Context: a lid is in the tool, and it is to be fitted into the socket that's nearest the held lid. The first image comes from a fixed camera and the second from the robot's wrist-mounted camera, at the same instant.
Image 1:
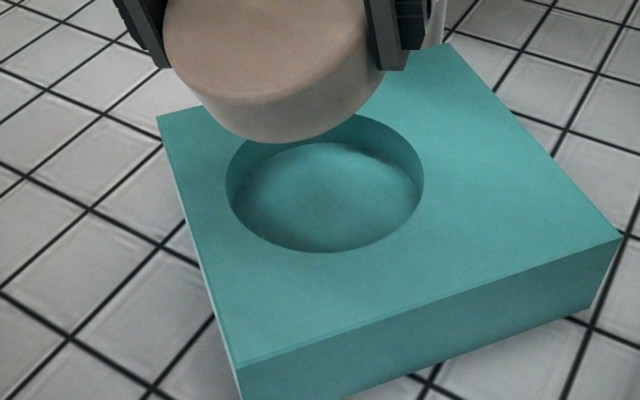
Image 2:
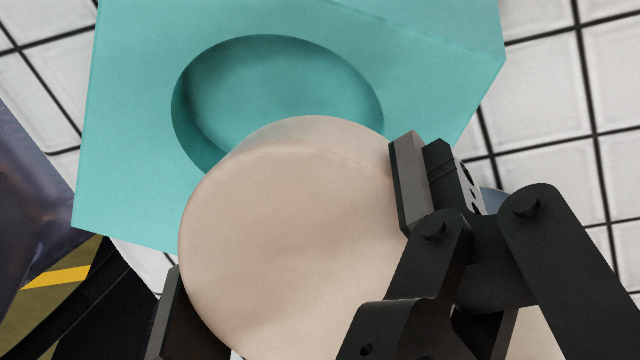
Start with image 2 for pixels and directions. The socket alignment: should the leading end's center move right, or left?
left
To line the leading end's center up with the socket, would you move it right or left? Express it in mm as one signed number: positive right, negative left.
-17
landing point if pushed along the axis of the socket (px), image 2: [331, 137]
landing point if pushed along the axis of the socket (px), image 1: [299, 145]
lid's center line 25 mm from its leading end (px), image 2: [299, 266]
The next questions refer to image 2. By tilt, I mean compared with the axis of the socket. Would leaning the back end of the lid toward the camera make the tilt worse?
Yes
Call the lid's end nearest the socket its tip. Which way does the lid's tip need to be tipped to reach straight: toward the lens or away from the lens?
Toward the lens, by 22°.
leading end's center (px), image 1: [292, 52]
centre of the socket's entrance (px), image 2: [277, 127]
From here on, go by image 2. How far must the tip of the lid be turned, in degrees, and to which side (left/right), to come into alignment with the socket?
9 degrees, left
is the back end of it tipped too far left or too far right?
left
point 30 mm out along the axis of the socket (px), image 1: [321, 105]
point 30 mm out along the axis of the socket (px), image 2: [262, 193]
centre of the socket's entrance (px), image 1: [324, 175]
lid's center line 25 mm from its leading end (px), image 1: [264, 1]
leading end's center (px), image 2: [319, 227]
